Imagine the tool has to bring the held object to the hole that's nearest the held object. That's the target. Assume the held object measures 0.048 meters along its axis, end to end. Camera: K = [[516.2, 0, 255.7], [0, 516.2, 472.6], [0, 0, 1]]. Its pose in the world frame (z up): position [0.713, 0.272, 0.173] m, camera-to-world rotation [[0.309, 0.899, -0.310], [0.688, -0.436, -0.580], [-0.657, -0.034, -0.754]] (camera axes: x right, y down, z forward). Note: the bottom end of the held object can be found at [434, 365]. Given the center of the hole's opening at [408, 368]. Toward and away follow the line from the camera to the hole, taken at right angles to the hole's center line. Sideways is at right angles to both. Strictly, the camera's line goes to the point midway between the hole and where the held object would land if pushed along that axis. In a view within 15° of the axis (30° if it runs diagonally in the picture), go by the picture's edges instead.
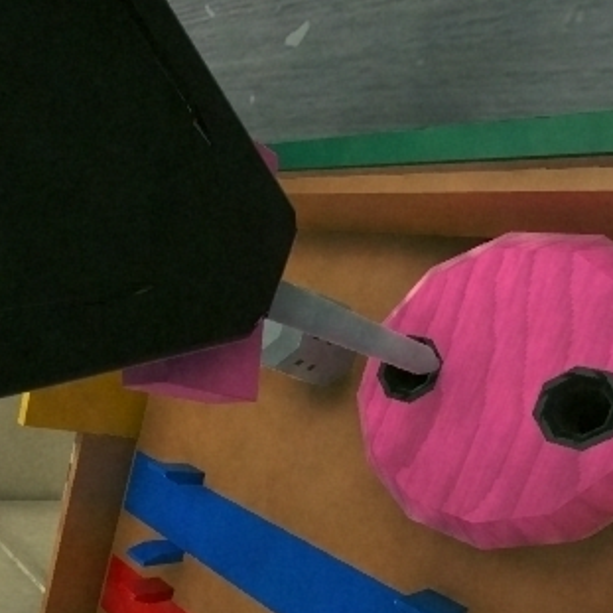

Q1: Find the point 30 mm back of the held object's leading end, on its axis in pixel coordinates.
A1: [299, 309]
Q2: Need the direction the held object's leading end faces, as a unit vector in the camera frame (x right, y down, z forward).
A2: [0.71, 0.05, 0.70]
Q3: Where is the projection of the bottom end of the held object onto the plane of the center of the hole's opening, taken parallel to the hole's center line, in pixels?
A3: [439, 367]
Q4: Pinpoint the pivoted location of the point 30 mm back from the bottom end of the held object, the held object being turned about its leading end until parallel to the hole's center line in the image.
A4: [317, 309]
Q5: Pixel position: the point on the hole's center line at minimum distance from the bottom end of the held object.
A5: [403, 366]
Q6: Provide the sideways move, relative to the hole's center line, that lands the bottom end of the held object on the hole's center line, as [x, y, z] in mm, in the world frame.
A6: [-2.6, -4.1, 0.0]
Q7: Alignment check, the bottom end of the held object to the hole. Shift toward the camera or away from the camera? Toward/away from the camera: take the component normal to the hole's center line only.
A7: Away
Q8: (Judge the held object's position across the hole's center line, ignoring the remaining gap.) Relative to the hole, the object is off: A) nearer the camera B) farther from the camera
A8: A
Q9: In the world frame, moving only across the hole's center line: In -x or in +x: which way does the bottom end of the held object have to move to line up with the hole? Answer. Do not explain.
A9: -x
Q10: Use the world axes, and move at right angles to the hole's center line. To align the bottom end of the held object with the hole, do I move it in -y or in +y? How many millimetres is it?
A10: -y, 4 mm
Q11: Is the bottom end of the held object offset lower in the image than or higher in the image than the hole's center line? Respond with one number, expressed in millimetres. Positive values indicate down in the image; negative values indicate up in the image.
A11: -2
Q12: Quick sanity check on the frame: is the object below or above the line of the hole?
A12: Above
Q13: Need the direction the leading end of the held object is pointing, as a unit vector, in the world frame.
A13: [0.05, 0.06, -1.00]
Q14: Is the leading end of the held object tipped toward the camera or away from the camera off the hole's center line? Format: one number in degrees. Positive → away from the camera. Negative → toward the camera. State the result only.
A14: -4.5
